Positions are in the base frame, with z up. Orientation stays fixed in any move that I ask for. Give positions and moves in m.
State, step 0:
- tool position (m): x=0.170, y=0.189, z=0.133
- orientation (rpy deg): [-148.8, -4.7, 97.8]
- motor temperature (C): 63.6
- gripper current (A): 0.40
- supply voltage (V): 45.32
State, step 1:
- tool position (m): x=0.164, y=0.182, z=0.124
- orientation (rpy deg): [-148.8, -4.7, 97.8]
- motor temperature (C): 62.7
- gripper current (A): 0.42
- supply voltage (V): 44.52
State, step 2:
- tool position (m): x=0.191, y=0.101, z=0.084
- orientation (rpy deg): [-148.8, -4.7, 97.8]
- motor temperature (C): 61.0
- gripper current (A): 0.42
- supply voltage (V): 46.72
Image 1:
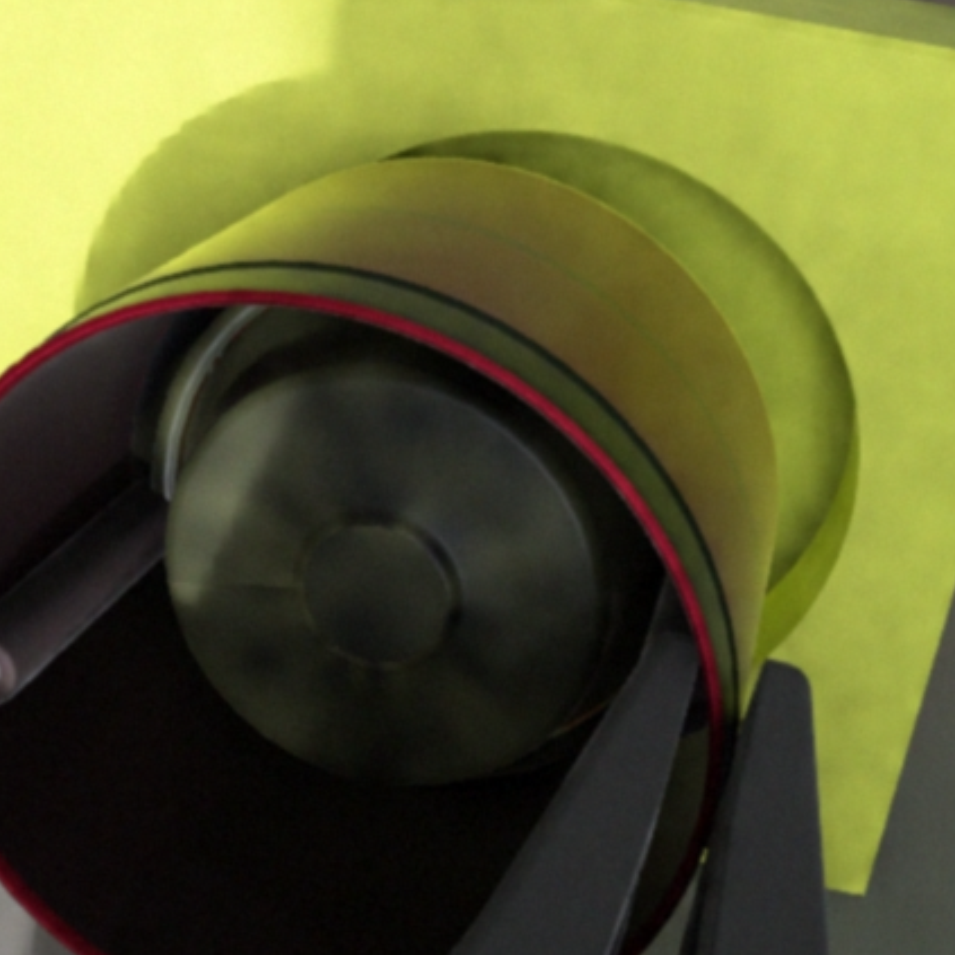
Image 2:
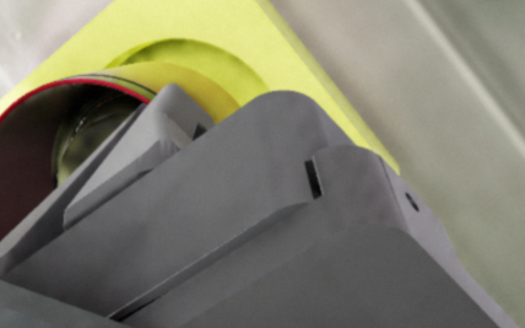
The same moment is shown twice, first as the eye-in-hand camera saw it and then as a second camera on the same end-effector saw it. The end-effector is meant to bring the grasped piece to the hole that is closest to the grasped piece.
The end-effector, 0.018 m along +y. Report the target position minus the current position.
x=0.000, y=0.018, z=0.000
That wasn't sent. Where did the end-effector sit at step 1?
x=0.164, y=0.182, z=0.124
